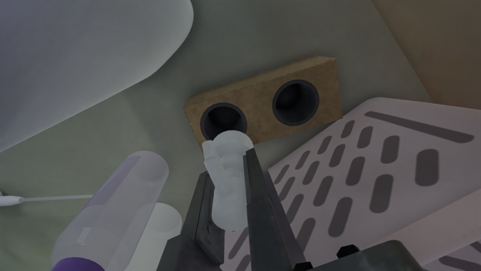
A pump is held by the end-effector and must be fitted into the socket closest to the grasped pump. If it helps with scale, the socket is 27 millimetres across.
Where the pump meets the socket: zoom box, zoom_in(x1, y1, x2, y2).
zoom_in(130, 70, 300, 240)
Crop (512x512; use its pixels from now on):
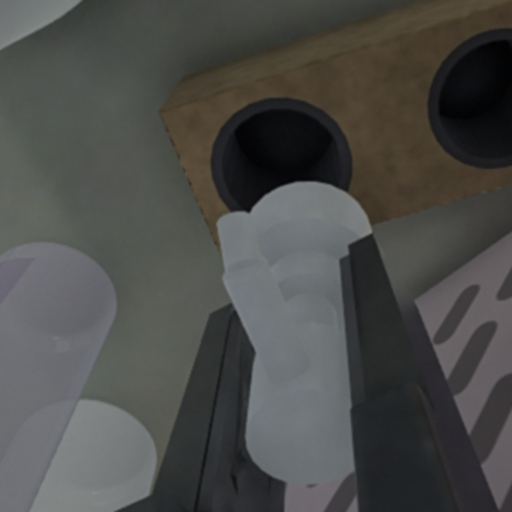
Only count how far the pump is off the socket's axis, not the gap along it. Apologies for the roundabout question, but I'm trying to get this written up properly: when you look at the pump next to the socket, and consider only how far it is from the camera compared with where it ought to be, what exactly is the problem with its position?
It's too far from the camera
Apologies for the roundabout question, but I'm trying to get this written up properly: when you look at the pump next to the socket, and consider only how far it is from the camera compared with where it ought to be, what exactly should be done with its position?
Move it closer to the camera
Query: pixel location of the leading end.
(307, 239)
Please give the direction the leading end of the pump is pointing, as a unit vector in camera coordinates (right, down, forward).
[-0.03, -0.39, 0.92]
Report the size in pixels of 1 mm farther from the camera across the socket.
4.2
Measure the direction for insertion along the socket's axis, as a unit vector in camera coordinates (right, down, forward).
[-0.06, -0.40, 0.92]
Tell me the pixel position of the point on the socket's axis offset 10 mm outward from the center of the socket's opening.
(281, 185)
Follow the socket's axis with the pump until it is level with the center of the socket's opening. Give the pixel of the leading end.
(305, 192)
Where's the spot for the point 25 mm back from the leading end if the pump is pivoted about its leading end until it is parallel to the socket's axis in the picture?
(311, 312)
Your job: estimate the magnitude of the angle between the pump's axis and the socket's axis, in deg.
2
